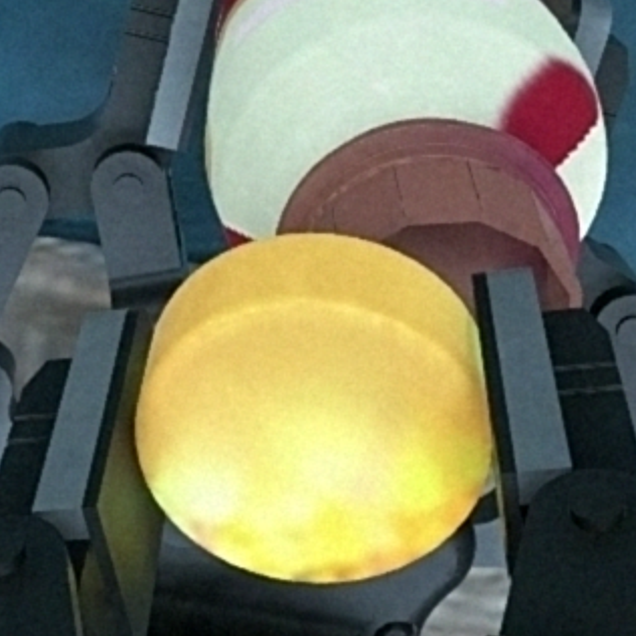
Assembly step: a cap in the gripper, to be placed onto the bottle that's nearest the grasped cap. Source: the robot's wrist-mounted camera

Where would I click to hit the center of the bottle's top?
(441, 333)
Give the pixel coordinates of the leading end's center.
(319, 365)
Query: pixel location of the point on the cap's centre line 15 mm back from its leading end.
(315, 445)
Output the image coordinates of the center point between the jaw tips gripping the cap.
(316, 382)
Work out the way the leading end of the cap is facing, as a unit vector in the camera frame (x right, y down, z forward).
[0.09, -0.52, 0.85]
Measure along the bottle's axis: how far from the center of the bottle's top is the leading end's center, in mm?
3.7 mm
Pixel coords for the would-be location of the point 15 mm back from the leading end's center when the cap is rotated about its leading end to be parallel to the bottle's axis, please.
(326, 447)
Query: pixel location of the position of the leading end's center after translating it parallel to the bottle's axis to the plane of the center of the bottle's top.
(317, 346)
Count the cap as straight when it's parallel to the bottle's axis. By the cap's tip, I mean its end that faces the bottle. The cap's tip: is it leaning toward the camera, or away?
away
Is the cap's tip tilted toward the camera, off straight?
No.
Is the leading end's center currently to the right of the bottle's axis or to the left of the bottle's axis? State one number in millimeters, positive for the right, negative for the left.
-14.7
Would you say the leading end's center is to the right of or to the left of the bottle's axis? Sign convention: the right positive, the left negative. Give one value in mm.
-14.7
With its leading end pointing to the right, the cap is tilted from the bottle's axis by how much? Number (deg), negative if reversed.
4
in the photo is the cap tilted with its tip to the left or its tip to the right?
right
